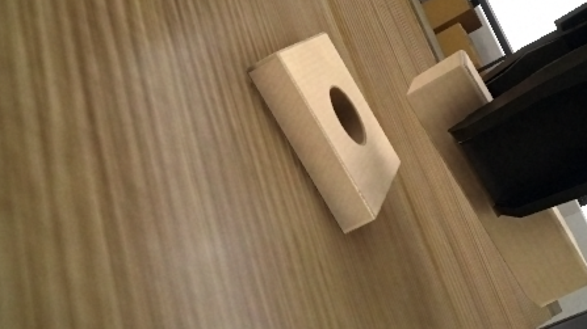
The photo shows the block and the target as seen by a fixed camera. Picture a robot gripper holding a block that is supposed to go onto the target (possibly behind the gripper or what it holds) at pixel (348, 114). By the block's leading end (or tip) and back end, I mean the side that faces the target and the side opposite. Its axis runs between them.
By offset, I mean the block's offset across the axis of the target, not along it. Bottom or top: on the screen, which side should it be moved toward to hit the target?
top
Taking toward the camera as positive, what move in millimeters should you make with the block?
3 mm
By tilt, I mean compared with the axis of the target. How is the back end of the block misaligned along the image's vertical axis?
Tilted up
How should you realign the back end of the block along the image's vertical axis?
Tilt it down
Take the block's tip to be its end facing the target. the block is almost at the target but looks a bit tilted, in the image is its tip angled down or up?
its tip is angled down.
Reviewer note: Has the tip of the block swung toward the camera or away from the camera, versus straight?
The tip has swung 4.0° toward the camera.
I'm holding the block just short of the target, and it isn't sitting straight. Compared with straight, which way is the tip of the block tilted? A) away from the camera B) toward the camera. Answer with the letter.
B
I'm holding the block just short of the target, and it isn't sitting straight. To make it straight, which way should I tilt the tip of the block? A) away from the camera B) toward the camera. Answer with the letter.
A
